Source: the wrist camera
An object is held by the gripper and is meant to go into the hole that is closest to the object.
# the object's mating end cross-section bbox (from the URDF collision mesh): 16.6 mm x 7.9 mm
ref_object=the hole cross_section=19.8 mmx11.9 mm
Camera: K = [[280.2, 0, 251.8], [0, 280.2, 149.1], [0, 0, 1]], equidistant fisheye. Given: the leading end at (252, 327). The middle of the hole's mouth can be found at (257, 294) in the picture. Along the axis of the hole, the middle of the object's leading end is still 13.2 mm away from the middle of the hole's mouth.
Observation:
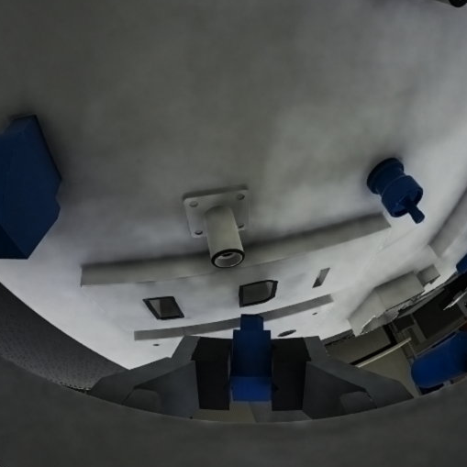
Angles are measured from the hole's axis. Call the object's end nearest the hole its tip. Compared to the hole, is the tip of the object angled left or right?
Right.
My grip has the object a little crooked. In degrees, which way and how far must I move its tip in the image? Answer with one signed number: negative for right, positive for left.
12°
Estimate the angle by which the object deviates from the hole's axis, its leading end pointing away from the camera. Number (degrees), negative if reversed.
22
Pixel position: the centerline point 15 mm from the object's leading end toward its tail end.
(251, 360)
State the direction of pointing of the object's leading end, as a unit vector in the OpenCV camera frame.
[0.01, -0.30, 0.96]
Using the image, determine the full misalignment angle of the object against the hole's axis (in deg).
25
